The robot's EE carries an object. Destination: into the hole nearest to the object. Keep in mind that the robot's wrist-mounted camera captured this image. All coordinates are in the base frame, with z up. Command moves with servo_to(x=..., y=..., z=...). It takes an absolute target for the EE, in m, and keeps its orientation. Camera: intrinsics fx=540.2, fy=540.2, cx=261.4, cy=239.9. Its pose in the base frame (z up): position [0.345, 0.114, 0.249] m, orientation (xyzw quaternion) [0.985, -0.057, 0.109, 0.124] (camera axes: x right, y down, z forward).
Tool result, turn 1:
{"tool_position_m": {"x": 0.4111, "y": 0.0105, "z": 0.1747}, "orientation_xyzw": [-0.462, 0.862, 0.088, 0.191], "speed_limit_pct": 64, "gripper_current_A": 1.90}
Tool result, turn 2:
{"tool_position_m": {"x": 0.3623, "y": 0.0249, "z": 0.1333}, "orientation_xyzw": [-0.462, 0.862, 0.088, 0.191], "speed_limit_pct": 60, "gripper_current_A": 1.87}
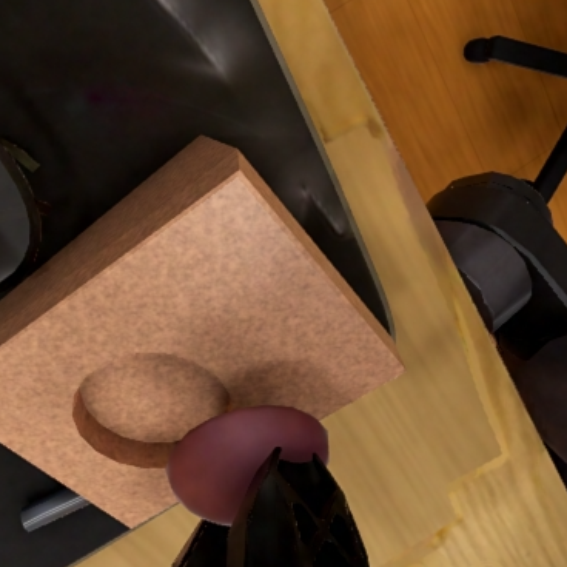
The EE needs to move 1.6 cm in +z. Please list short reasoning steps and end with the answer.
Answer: Now at {"x": 0.3623, "y": 0.0249, "z": 0.1333}
Move by {"x": 0.0000, "y": 0.0000, "z": 0.0160}
x: 0.3623 + 0.0000 = 0.3623
y: 0.0249 + 0.0000 = 0.0249
z: 0.1333 + 0.0160 = 0.1493
Answer: servo_to(x=0.3623, y=0.0249, z=0.1493)

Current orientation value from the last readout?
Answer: [-0.462, 0.862, 0.088, 0.191]

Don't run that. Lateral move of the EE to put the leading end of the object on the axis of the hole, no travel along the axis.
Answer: servo_to(x=0.3370, y=0.0189, z=0.1272)
